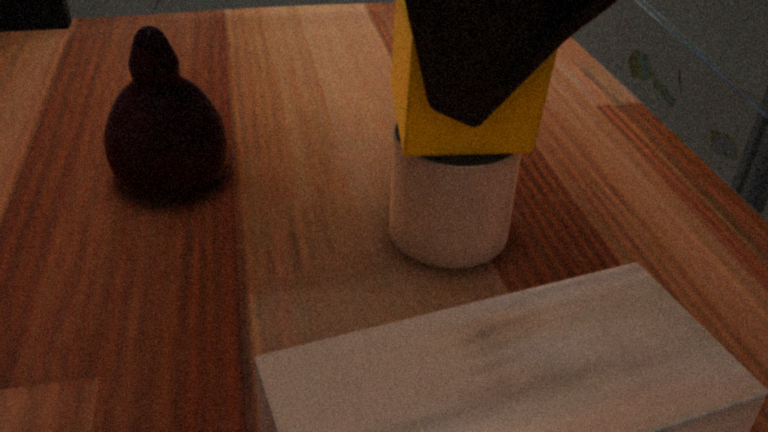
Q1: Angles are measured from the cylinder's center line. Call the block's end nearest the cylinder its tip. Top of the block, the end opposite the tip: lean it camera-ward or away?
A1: Away

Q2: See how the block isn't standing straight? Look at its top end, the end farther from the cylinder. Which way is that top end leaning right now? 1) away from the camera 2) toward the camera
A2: 2

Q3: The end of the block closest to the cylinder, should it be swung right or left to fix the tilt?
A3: It should be swung right.

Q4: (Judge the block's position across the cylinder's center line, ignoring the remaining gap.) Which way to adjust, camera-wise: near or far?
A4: Near.
